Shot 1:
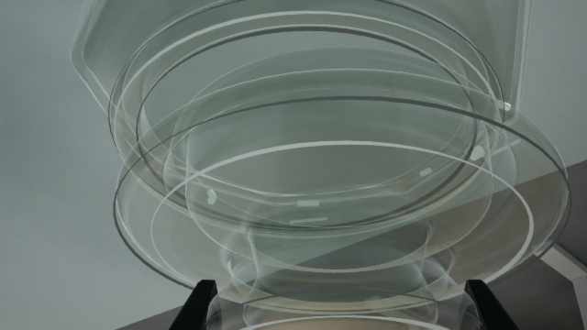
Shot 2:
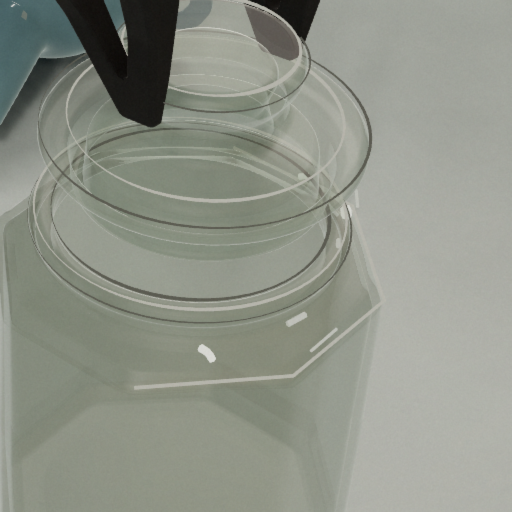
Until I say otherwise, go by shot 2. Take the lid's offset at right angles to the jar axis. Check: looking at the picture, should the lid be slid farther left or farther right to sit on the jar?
Farther left
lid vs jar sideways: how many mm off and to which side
2.5 mm, right
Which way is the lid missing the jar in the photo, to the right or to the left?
It's missing it to the right.
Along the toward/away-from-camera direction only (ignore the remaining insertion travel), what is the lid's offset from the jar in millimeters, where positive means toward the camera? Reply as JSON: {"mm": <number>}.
{"mm": -8.1}
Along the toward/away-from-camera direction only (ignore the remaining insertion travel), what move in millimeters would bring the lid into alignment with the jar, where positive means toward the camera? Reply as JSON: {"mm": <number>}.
{"mm": 8.1}
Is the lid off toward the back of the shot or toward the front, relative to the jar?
Toward the back
